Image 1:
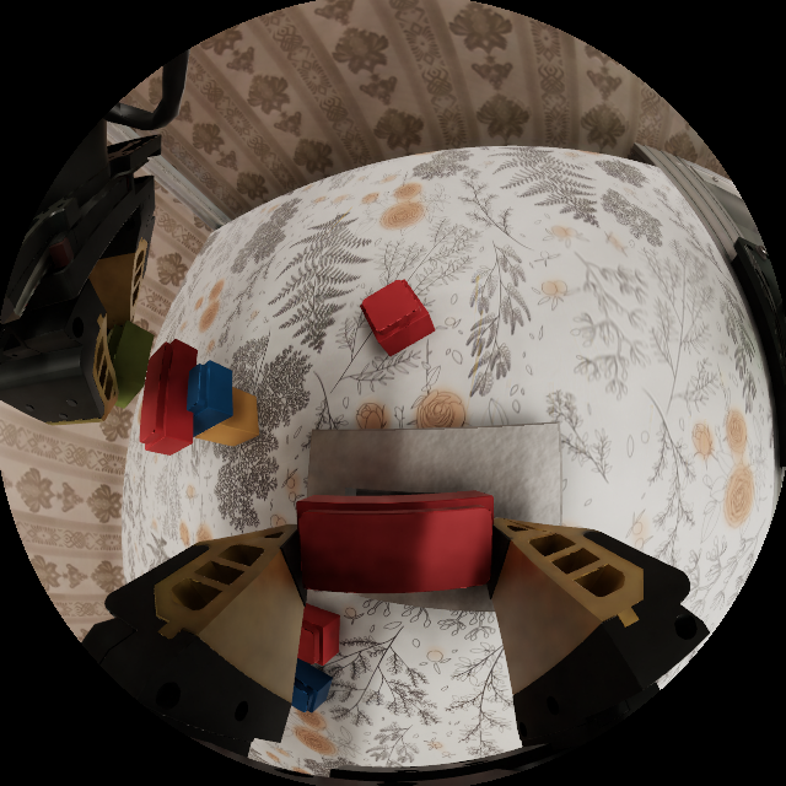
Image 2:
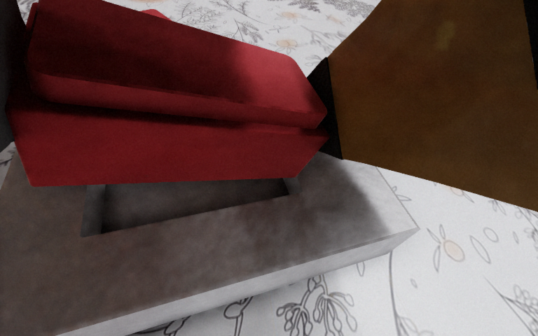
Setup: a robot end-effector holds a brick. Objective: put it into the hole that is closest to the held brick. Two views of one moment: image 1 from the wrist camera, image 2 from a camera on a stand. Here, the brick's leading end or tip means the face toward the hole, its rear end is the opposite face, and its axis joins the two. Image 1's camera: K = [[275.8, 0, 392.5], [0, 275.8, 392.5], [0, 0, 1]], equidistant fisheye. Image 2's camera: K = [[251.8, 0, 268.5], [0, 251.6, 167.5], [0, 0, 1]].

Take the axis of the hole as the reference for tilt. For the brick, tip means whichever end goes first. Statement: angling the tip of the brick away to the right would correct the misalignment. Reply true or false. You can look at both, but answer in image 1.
true
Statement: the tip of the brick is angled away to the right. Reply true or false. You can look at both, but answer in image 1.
false
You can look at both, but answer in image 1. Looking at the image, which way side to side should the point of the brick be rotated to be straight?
Right
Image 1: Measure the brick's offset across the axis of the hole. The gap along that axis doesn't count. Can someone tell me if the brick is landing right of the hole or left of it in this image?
It's landing left of it.
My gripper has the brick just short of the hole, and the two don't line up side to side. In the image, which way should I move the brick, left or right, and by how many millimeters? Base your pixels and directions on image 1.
Right, 0.9 mm
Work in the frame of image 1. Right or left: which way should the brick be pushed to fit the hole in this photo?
It should be pushed to the right.
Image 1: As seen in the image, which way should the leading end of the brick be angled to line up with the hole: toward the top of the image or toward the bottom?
bottom
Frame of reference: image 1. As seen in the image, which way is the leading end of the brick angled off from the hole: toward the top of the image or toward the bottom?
top
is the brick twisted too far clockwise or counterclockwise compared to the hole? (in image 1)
counterclockwise
